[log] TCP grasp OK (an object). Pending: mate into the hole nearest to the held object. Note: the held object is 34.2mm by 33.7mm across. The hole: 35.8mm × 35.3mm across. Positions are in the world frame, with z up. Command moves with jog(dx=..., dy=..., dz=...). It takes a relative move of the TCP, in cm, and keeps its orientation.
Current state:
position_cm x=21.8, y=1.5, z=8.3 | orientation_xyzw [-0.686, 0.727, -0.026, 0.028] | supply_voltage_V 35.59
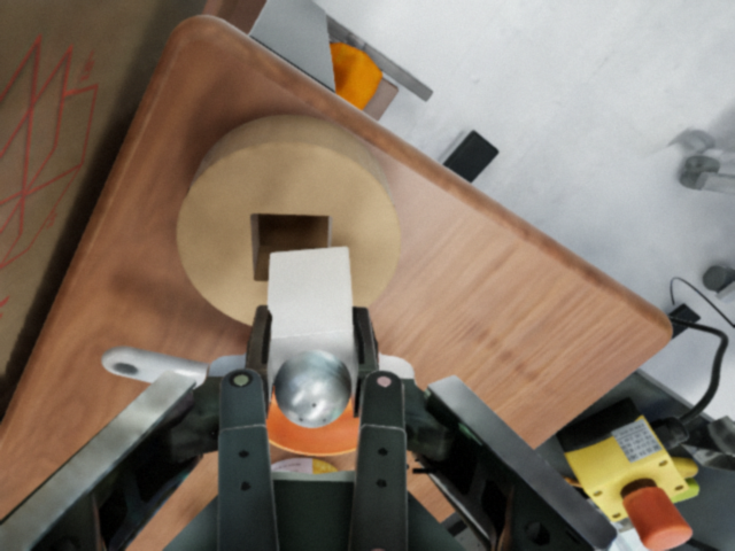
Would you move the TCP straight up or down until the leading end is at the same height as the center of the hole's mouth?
jog(dx=0.0, dy=0.0, dz=-1.2)
